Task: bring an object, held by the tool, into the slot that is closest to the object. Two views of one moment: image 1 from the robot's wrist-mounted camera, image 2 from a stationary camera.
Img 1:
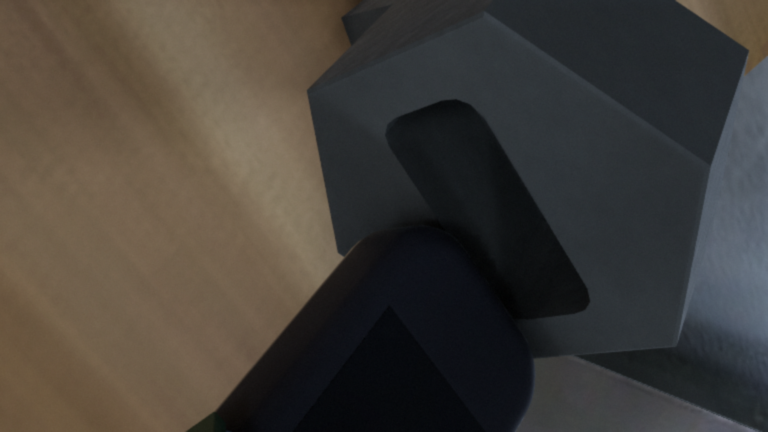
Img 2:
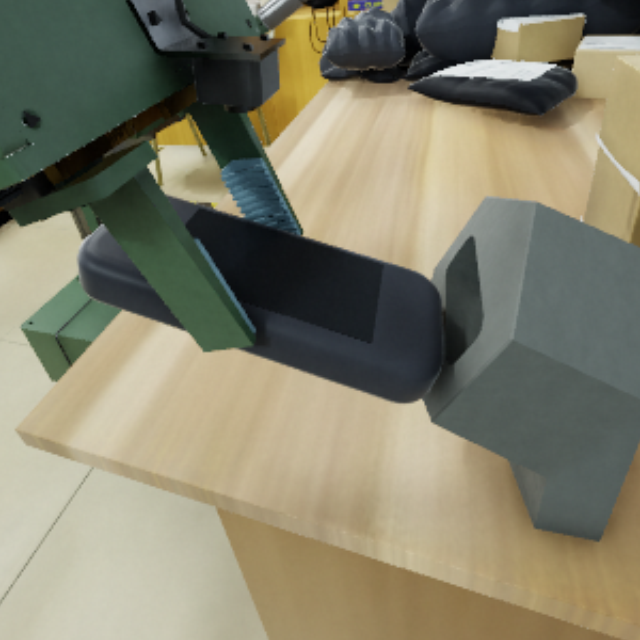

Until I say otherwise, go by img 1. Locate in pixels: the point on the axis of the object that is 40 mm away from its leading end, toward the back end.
(388, 407)

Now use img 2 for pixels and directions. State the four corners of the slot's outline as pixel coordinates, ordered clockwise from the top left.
(473, 229), (485, 329), (446, 372), (445, 268)

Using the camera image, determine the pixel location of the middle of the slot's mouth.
(461, 293)

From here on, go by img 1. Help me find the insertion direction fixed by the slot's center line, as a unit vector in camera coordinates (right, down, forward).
[0.45, -0.61, 0.65]

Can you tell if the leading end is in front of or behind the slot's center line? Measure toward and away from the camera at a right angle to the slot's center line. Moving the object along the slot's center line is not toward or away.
behind

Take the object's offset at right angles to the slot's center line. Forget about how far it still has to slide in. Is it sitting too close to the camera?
No

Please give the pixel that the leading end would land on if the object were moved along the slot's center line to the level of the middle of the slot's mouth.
(475, 280)

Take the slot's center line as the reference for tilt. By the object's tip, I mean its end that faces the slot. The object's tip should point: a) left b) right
a

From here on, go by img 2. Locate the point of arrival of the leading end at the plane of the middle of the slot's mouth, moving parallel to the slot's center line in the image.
(445, 343)

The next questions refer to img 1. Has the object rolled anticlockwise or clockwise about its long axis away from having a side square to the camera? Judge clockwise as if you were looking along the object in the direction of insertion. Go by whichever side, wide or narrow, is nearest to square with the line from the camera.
clockwise

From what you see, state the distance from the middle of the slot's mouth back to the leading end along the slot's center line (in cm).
0.37 cm

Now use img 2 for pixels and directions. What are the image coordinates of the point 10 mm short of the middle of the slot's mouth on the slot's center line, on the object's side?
(441, 284)

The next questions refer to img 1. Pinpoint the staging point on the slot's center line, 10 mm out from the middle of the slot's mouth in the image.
(473, 244)

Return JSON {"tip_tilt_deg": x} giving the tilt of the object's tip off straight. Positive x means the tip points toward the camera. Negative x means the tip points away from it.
{"tip_tilt_deg": 8}

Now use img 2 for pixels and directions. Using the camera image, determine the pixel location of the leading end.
(437, 340)

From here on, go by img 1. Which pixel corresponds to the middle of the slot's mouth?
(489, 218)

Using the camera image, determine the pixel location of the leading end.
(470, 290)

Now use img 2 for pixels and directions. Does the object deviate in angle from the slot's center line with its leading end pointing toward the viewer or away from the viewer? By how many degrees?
toward, 5°

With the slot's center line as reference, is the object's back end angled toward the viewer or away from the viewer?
away

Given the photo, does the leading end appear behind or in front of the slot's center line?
in front

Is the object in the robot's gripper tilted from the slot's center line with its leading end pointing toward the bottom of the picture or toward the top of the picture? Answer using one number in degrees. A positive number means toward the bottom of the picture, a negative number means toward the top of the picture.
-8

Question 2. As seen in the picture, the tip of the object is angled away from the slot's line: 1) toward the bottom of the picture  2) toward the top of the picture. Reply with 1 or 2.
2
